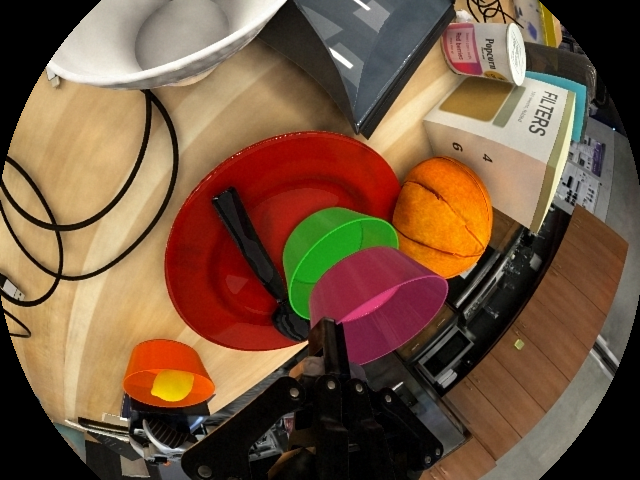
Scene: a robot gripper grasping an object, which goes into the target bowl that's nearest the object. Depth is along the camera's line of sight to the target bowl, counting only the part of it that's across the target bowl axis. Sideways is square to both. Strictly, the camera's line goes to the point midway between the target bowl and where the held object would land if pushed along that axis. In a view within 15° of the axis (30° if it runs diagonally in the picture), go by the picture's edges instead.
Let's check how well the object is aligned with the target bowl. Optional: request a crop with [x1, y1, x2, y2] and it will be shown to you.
[230, 190, 440, 400]
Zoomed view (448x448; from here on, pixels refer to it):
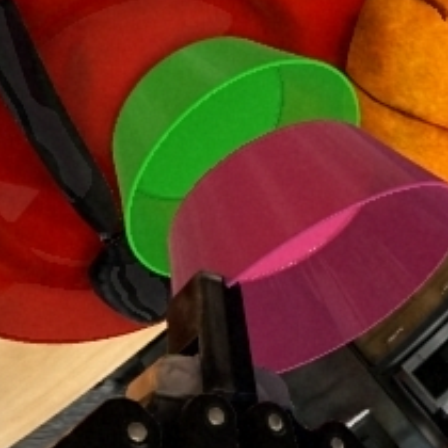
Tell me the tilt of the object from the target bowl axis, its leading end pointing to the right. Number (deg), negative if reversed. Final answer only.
+8.6
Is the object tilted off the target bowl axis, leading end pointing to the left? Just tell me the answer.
no
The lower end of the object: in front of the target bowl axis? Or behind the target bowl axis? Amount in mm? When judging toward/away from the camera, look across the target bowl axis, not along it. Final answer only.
1.9 mm behind
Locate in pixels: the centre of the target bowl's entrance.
(255, 183)
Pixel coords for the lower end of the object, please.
(277, 209)
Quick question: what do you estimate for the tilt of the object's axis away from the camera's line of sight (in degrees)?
57.2
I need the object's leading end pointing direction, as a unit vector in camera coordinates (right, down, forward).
[-0.32, -0.58, 0.75]
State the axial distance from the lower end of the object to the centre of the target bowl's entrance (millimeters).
15.8
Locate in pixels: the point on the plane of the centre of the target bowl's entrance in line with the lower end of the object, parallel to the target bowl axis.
(256, 185)
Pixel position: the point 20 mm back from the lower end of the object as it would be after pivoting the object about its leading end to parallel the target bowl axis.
(306, 241)
